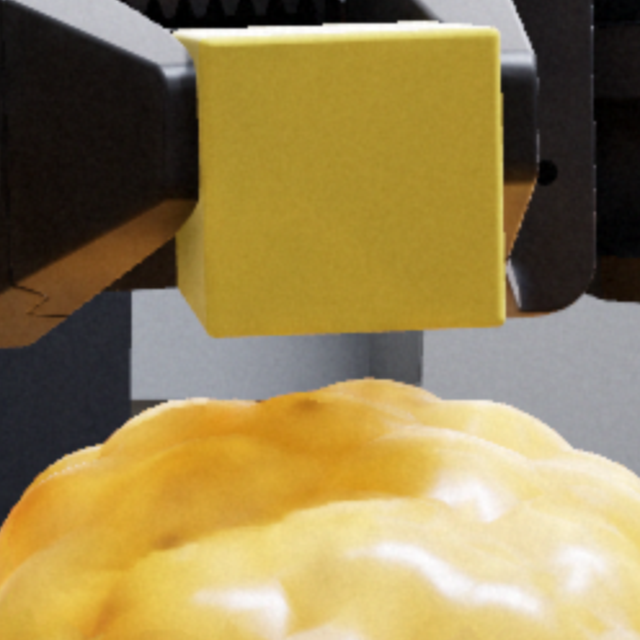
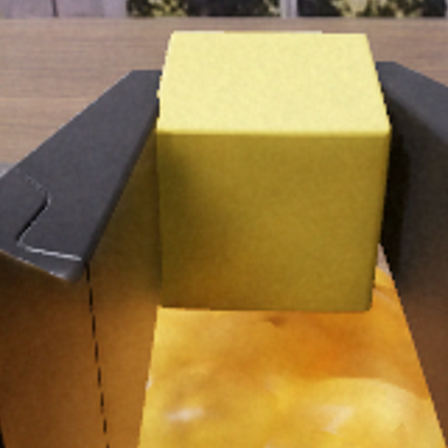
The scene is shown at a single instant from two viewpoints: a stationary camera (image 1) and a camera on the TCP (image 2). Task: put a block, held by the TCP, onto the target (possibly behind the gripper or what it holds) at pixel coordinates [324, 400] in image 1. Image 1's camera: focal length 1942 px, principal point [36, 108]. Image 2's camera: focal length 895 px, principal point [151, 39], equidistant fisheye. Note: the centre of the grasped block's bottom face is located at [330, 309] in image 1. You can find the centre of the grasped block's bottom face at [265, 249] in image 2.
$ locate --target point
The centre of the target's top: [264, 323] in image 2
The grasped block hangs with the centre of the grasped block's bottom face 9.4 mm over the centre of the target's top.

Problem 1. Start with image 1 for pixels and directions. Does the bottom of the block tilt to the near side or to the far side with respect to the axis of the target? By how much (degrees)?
7° to the near side
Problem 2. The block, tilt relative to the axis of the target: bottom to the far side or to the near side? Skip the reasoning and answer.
near side
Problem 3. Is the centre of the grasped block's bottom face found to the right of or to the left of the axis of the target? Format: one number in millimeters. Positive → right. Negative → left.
0
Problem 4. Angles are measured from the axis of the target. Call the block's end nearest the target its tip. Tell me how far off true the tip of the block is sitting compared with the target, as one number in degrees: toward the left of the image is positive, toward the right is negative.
-3°
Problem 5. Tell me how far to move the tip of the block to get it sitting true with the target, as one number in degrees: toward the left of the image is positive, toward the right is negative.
3°
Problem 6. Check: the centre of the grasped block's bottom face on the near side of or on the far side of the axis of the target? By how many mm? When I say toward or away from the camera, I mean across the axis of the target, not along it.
3 mm to the near side
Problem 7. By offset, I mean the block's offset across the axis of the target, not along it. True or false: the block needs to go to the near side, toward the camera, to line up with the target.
False
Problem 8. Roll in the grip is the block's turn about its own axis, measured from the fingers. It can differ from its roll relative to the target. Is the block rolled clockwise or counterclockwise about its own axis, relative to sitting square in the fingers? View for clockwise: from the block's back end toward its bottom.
clockwise
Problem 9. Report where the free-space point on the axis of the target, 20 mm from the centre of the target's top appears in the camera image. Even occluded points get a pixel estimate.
[329, 184]
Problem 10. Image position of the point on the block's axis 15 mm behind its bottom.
[326, 138]
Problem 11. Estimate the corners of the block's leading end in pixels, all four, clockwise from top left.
[177, 292], [437, 282], [507, 328], [207, 339]
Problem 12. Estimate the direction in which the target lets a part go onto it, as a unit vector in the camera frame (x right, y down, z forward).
[0.01, 0.98, 0.19]
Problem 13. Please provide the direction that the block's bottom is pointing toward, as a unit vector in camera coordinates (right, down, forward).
[0.03, 1.00, 0.06]
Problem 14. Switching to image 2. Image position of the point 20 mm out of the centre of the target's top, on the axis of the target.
[264, 184]
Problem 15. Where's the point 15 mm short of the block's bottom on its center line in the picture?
[268, 148]
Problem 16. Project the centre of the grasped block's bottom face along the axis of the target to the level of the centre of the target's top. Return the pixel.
[265, 311]
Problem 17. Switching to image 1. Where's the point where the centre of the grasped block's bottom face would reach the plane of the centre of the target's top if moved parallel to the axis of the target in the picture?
[328, 411]
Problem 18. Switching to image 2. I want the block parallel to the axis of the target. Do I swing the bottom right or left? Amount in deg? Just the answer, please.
1° right
